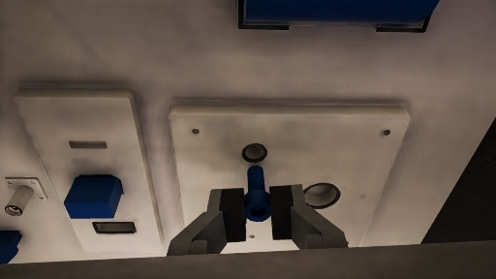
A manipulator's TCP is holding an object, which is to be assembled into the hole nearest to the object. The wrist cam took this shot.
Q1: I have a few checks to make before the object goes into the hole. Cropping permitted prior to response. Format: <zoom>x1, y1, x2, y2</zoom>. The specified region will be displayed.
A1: <zoom>210, 130, 310, 230</zoom>
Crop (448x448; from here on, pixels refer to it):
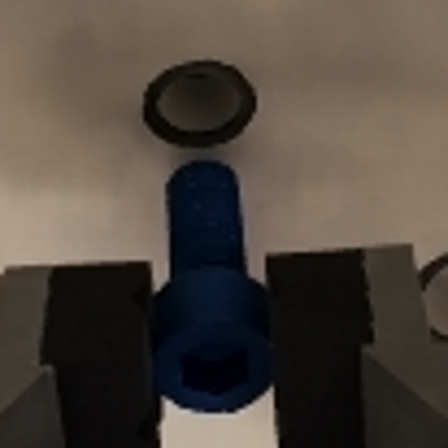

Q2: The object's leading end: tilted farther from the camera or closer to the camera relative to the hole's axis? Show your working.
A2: If it were straight, the object would be seen about 45° from end-on
It's seen about 39° from end-on
Its back end leans 45 - 39 = 6° closer to the camera, so its leading end points farther from the camera
Answer: Farther

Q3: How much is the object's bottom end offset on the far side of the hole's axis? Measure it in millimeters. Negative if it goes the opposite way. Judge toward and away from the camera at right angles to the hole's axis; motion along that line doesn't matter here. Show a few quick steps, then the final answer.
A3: Leading end at [202, 187], hole at [199, 105]
Gap along the axis ≈ 2.8 mm
Pushed straight in, it lands at [201, 170]
Its miss has a component of 64.4 px farther from the camera
Scale that way ≈ 6.56 px/mm
Offset = 64.4 / 6.56 = 9.8 mm
Answer: 9.8
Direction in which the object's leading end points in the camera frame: [-0.02, -0.55, 0.83]
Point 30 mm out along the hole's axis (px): [213, 318]
